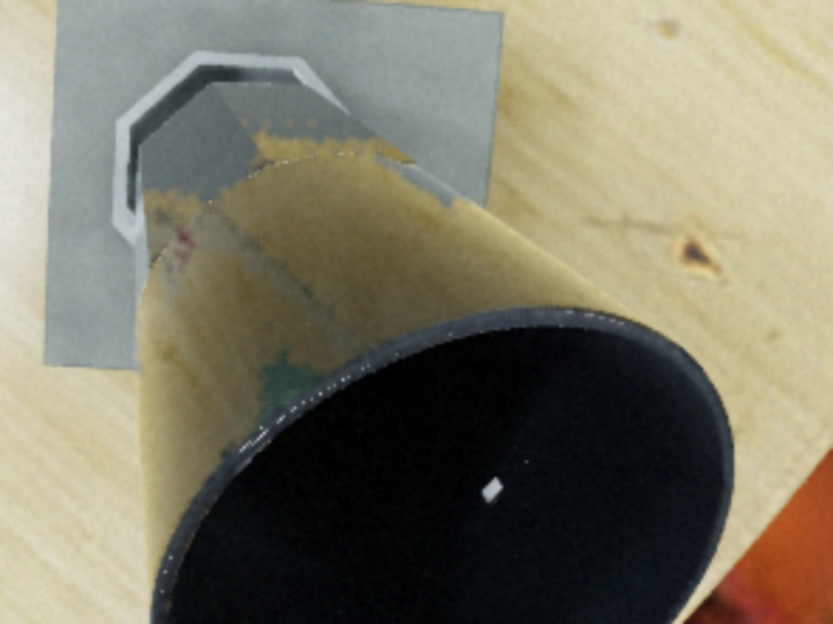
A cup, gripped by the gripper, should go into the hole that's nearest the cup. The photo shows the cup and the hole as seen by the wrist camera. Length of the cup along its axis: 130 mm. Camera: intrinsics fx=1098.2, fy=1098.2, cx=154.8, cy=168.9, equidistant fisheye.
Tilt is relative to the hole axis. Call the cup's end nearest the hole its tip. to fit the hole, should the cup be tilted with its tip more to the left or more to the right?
right

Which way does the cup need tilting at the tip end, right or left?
Right

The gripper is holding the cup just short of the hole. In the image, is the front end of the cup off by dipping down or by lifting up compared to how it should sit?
up
